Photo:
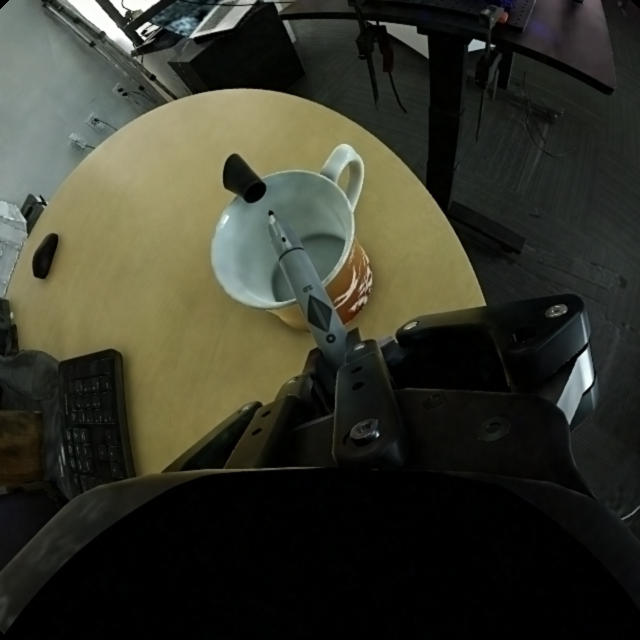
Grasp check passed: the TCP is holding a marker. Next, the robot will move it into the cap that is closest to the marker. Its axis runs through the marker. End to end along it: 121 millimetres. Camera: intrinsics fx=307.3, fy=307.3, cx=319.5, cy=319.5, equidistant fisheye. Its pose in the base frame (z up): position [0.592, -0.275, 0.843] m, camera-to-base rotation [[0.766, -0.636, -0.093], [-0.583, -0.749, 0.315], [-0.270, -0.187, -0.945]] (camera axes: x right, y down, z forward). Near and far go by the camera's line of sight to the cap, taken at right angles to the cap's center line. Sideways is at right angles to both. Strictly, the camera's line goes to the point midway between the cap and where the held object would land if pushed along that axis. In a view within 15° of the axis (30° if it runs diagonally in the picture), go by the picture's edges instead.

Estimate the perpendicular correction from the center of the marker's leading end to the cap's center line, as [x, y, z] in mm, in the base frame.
[0.6, 0.0, 2.0]
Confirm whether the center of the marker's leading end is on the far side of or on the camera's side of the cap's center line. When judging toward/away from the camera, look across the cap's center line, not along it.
Far side
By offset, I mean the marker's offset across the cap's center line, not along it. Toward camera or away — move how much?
2.0 mm toward the camera.
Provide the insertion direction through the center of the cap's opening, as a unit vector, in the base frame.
[0.00, 1.00, 0.01]
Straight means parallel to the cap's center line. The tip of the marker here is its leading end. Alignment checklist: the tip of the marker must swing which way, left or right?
left
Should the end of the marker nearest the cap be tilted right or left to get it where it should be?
left
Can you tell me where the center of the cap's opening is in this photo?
(255, 192)
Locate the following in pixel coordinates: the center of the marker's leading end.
(269, 209)
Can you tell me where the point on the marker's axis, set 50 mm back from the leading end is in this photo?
(302, 277)
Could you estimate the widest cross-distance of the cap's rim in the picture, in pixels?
23 px
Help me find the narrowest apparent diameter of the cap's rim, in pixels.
15 px
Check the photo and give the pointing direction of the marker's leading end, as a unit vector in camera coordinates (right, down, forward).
[-0.41, -0.86, 0.31]
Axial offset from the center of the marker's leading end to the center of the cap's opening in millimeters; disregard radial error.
16.3 mm
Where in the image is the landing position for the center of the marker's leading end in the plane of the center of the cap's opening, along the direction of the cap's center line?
(255, 194)
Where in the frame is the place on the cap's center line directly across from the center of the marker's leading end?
(268, 207)
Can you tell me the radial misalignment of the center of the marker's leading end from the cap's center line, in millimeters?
2.1 mm
